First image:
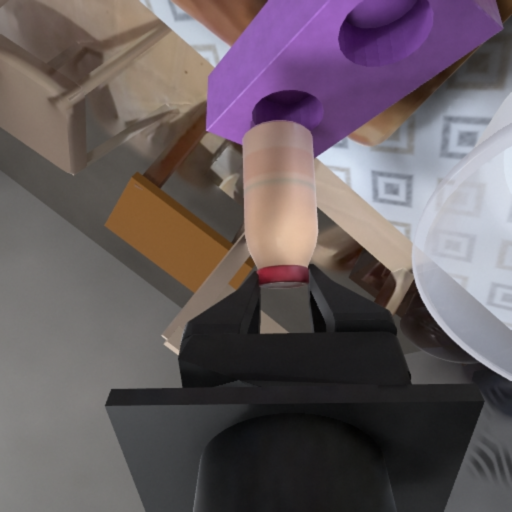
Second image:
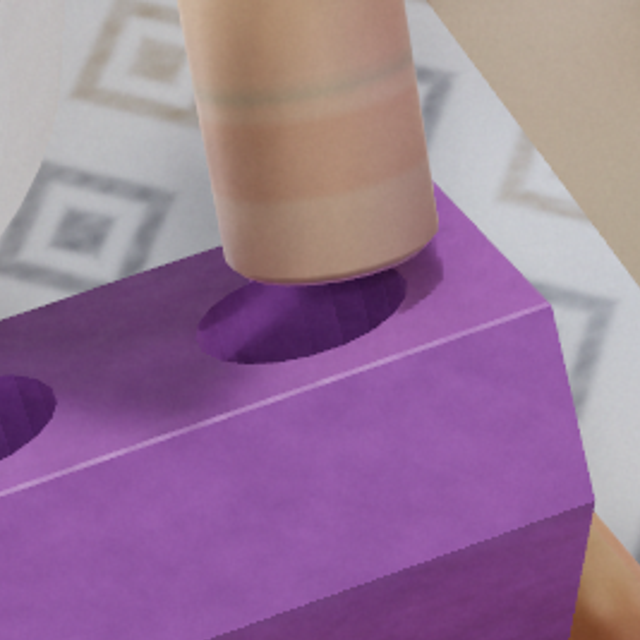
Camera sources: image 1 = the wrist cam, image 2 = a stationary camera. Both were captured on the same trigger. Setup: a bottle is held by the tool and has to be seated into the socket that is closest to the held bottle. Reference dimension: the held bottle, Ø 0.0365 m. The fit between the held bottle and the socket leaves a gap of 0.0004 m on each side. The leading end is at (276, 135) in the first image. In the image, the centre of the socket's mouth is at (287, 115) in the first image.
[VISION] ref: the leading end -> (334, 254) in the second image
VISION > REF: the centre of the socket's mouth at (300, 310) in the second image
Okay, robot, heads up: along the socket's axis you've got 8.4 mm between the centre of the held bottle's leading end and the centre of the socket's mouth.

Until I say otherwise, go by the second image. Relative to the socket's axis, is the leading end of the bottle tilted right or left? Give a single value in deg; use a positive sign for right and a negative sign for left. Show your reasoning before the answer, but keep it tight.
Leading end at (334, 254)
30 mm back along its center line: (305, 83)
If it were straight, that would be at (291, 93)
The difference has a component of 16.1 px right
At about 6.03 px/mm, that's 16.1 / 6.03 = 2.7 mm
Its tail end leans asin(2.7 / 30) = 5° that way, so its leading end points left
Answer: -5
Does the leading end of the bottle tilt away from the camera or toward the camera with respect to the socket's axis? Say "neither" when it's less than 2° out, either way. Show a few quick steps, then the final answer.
If it were straight, the bottle would be seen about 67° from end-on
It's seen about 73° from end-on
Its tail end leans 73 - 67 = 6° away from the camera, so its leading end points toward the camera
Answer: toward
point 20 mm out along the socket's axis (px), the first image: (289, 147)
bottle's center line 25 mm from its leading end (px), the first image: (278, 180)
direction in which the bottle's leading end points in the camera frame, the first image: [-0.03, -0.98, 0.21]
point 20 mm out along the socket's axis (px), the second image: (271, 205)
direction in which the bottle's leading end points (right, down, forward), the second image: [0.16, 0.92, 0.35]
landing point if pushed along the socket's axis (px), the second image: (345, 297)
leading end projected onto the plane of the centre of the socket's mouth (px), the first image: (276, 122)
